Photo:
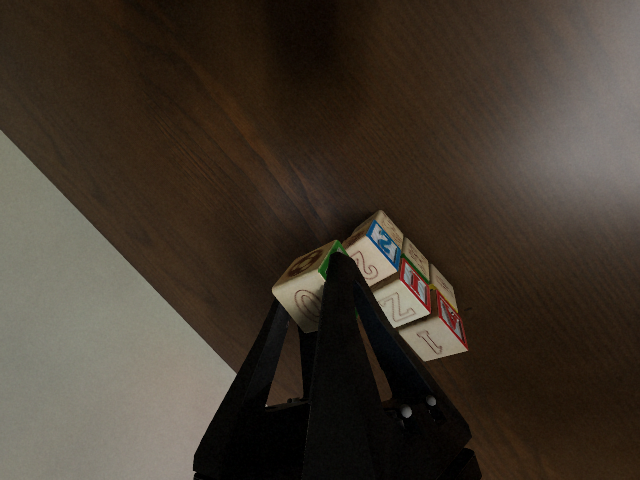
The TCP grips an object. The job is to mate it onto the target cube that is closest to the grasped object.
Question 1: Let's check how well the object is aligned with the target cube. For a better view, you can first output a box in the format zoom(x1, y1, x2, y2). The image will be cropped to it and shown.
zoom(270, 180, 460, 370)
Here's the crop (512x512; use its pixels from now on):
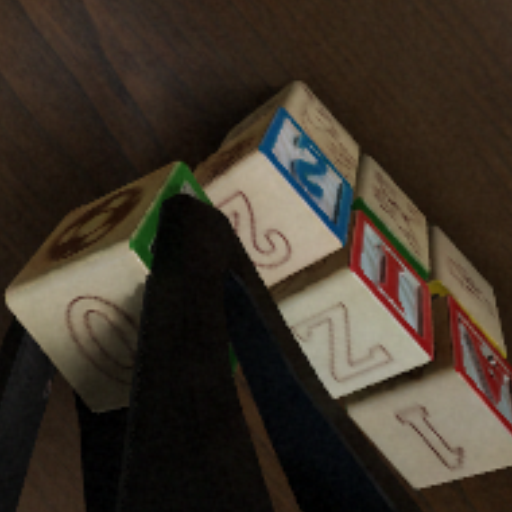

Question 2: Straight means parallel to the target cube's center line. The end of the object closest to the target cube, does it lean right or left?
It leans left.

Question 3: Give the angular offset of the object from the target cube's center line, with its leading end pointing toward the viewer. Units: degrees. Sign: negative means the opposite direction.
2

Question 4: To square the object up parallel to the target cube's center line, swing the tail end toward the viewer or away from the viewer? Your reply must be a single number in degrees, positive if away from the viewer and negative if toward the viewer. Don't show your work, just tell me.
-2

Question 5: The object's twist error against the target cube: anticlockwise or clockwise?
The twist error is clockwise.

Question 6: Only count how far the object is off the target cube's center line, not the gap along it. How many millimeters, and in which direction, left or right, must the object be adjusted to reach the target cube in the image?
15.8 mm, right

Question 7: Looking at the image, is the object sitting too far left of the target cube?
Yes

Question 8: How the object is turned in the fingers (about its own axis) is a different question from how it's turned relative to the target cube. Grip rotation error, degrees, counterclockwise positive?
-2°

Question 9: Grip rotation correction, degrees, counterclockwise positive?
+2°

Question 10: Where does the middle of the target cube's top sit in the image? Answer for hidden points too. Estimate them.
(250, 230)

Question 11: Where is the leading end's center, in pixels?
(162, 241)

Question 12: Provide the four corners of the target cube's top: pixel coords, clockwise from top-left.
(165, 215), (259, 148), (345, 247), (242, 302)

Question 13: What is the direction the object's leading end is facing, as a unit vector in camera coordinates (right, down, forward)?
[0.34, -0.45, 0.83]

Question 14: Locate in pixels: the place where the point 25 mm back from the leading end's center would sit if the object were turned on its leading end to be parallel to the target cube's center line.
(115, 315)

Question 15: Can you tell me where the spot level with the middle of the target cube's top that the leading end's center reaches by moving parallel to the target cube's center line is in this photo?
(189, 200)
